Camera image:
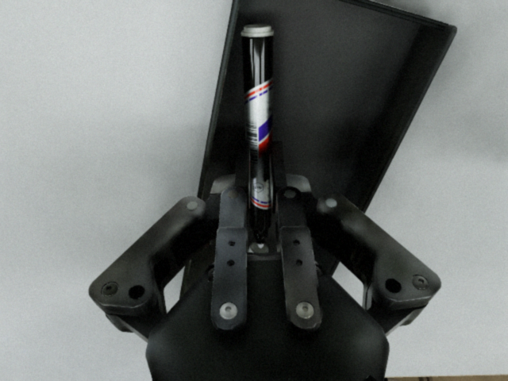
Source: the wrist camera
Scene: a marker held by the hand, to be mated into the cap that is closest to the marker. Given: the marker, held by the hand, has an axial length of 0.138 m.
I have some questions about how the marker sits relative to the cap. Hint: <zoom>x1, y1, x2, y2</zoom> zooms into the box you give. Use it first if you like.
<zoom>220, 200, 320, 300</zoom>
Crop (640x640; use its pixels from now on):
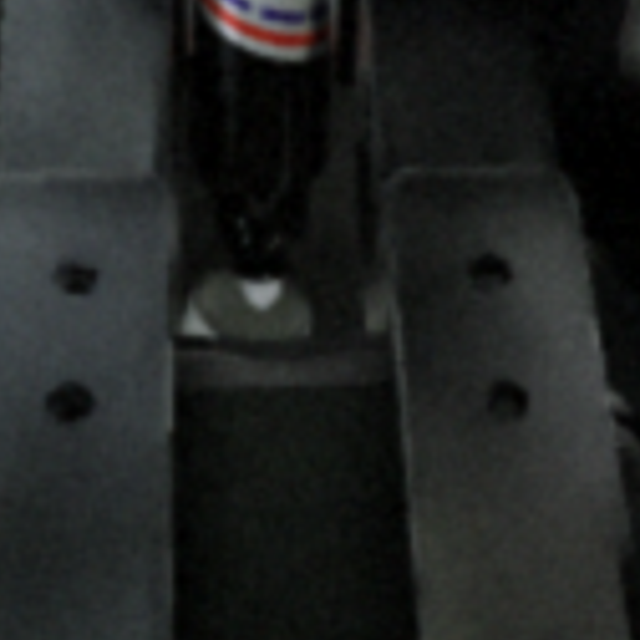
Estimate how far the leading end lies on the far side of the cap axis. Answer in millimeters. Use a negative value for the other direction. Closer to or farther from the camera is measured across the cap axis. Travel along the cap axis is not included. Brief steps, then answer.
Leading end at (261, 305), cap at (252, 305)
Gap along the axis ≈ 4.7 mm
Pushed straight in, it lands at (251, 336)
Its miss has a component of 30.2 px towards the camera
Scale that way ≈ 6.04 px/mm
Offset = 30.2 / 6.04 = 5.0 mm
Answer: -5.0
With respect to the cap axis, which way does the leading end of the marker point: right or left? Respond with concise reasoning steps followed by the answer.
Leading end at (261, 305)
30 mm back along its center line: (258, 79)
If it were straight, that would be at (332, 85)
The difference has a component of 72.7 px left
At about 9.99 px/mm, that's 72.7 / 9.99 = 7.3 mm
Its rear end leans asin(7.3 / 30) = 14° that way, so its leading end points right
Answer: right
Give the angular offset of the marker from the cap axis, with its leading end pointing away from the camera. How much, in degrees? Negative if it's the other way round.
3
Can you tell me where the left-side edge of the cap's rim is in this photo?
(202, 288)
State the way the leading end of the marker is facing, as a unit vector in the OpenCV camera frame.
[0.02, 0.84, 0.54]
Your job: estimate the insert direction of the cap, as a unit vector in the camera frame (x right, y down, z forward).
[-0.23, 0.82, 0.52]
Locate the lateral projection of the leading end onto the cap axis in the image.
(262, 273)
